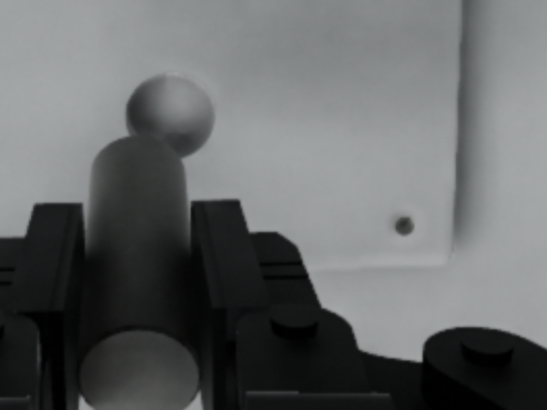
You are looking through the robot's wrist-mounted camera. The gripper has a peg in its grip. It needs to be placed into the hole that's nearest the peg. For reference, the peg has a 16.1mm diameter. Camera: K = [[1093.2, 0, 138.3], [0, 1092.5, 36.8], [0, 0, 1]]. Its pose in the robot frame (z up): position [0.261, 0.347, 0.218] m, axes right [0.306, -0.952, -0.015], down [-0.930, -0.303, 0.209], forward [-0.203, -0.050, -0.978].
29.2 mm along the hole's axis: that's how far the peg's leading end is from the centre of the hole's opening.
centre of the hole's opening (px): [170, 116]
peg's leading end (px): [137, 176]
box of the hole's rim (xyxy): [126, 73, 214, 158]
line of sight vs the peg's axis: 31°
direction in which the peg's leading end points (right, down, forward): [0.00, -0.40, 0.92]
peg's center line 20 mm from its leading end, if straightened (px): [135, 220]
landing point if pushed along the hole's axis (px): [140, 126]
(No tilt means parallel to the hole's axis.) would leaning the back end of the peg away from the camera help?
no
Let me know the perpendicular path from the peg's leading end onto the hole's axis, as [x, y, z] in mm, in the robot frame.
[3.7, -5.0, 0.0]
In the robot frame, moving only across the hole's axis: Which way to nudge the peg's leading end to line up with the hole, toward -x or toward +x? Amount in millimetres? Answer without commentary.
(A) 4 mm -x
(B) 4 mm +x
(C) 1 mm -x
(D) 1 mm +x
B
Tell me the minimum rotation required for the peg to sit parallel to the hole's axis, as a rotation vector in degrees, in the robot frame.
[-5, 11, 0]
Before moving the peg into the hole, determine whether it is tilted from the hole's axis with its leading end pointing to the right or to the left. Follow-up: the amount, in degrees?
1° left
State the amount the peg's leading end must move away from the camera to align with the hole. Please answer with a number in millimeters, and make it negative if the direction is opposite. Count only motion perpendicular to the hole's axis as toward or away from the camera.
-2
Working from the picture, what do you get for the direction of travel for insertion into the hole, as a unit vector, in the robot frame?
[0.00, 0.00, -1.00]
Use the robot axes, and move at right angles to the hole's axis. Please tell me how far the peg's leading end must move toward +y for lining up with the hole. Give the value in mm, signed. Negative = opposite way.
-5
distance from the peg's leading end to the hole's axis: 6 mm
